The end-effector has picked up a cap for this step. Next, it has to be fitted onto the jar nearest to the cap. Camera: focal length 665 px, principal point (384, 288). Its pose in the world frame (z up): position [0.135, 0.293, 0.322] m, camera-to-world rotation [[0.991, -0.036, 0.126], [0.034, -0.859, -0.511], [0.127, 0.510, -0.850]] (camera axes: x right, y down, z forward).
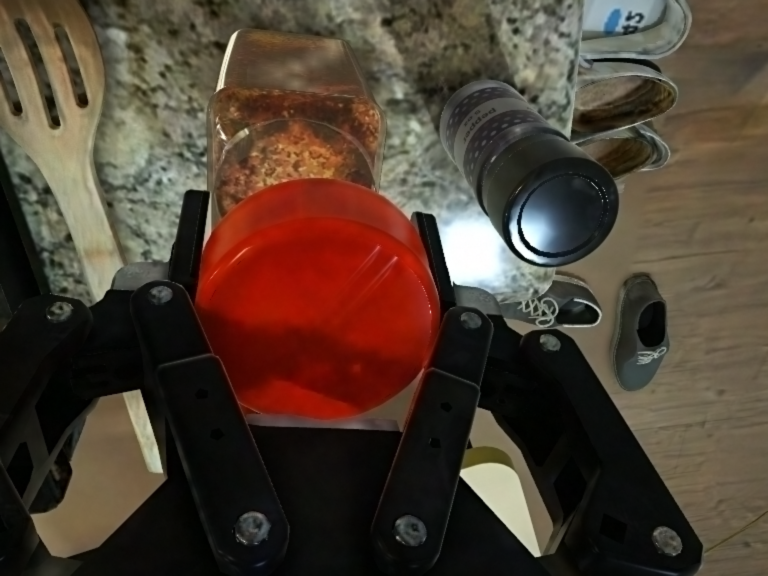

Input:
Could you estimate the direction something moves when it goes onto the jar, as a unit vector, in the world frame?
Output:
[0.00, 0.00, -1.00]
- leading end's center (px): (315, 282)
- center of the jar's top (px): (297, 228)
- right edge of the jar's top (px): (384, 224)
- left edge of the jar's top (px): (207, 233)
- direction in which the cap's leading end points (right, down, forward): [-0.13, -0.53, 0.84]
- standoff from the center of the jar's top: 31.7 mm
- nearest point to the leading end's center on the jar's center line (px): (299, 283)
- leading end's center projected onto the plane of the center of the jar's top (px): (311, 228)
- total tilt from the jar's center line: 1 deg
